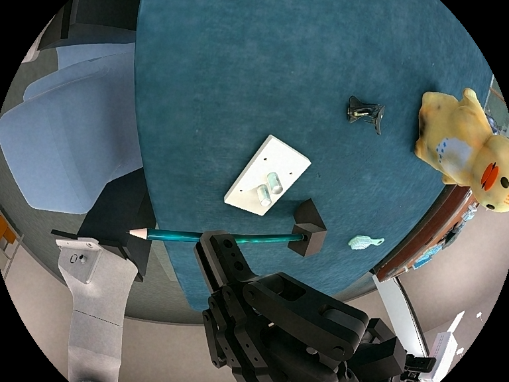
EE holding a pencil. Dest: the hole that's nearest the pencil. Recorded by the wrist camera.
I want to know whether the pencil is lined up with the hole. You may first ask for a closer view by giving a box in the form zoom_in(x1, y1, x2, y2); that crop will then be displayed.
zoom_in(250, 180, 350, 280)
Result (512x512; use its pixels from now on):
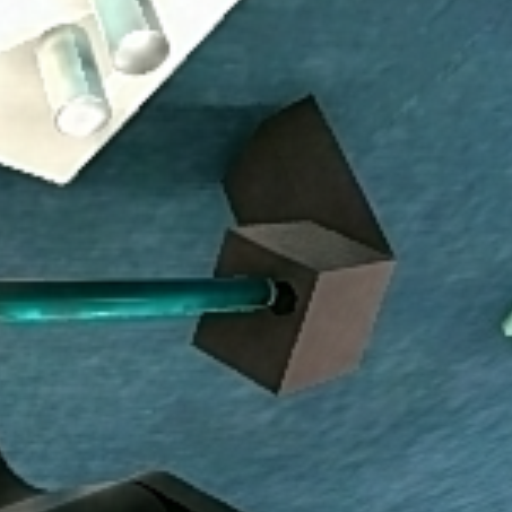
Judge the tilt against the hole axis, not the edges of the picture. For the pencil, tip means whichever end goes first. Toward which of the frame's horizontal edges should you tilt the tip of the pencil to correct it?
Toward the top edge
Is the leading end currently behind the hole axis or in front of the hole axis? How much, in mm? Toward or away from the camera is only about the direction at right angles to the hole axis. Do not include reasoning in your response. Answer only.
2.9 mm behind
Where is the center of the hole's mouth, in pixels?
[281, 298]
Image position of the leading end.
[265, 292]
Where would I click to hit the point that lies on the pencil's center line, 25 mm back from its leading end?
[196, 295]
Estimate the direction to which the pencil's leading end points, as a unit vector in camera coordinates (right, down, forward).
[0.75, 0.16, 0.64]
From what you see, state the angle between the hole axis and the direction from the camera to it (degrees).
34
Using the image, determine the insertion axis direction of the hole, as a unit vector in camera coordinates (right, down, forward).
[0.76, 0.09, 0.65]
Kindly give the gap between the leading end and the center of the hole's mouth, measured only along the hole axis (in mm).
1.4
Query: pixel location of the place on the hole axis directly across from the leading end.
[278, 299]
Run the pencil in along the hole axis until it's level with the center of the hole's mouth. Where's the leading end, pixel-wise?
[269, 291]
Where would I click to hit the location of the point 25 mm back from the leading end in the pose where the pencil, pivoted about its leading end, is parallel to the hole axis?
[195, 304]
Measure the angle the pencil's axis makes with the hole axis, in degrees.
4
